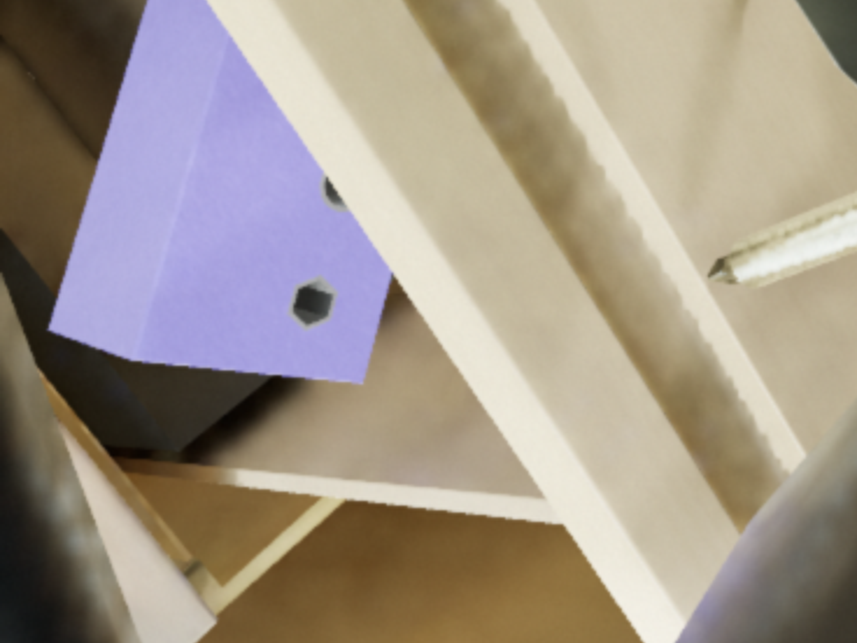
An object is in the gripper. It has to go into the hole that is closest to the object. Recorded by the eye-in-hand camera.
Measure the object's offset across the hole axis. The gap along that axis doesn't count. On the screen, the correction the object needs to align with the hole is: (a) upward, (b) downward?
(a) upward
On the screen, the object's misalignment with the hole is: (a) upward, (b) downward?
(b) downward
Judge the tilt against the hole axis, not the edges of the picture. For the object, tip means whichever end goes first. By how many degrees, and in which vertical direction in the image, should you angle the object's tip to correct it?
22° up
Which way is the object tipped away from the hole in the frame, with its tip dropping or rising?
dropping
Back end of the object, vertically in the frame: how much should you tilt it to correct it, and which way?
22°, down
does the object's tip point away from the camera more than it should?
yes
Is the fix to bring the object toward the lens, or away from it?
Away from the lens, 6.5 mm.
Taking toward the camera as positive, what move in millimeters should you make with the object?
-6.5 mm
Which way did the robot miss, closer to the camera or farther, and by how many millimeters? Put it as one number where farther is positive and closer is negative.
-6.5 mm
